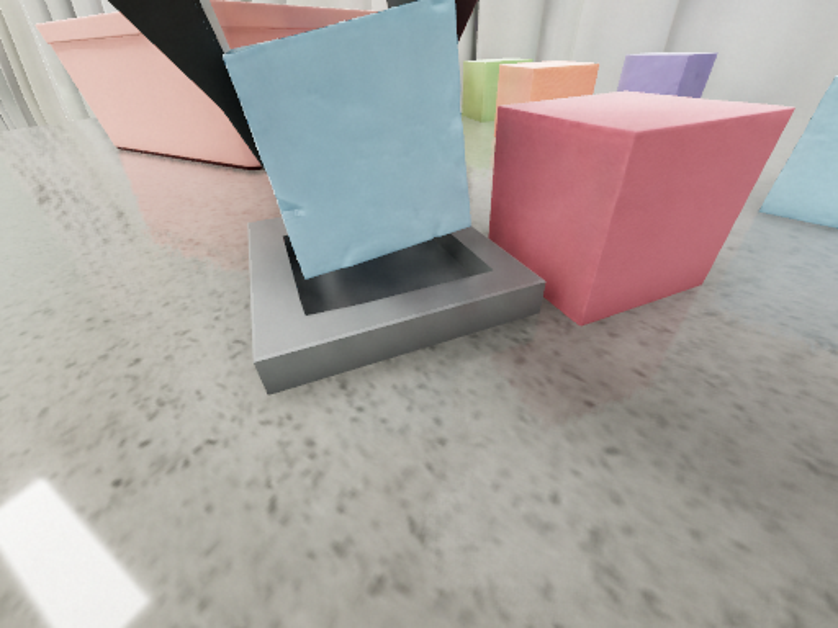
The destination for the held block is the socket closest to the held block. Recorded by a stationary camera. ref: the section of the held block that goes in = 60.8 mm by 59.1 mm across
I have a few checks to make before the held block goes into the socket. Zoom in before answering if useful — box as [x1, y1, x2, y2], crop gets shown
[130, 0, 580, 450]
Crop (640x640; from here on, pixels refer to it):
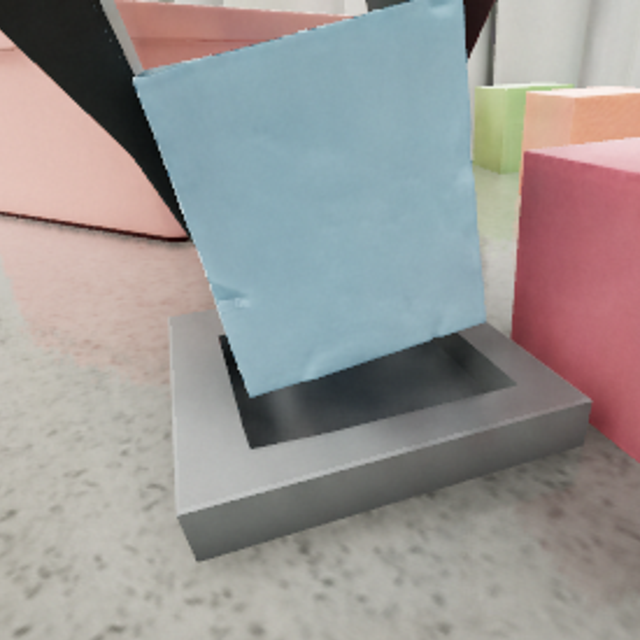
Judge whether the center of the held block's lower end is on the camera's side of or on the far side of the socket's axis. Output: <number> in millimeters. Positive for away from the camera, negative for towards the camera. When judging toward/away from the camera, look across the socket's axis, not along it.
+10
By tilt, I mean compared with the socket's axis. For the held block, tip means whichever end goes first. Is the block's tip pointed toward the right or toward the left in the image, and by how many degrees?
Toward the right, 7°
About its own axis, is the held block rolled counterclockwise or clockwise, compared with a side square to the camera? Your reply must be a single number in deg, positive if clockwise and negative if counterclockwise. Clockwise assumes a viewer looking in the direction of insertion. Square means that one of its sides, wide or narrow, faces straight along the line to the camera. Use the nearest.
-9
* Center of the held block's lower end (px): [340, 318]
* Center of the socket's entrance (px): [352, 357]
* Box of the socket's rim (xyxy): [218, 298, 518, 454]
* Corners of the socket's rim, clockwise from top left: [218, 335], [418, 298], [518, 385], [245, 454]
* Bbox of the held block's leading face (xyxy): [225, 261, 487, 402]
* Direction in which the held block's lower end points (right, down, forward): [0.16, 0.77, 0.62]
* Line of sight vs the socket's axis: 63°
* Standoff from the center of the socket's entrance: 7 mm
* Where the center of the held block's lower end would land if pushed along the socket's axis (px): [344, 342]
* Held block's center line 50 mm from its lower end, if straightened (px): [313, 103]
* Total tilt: 7°
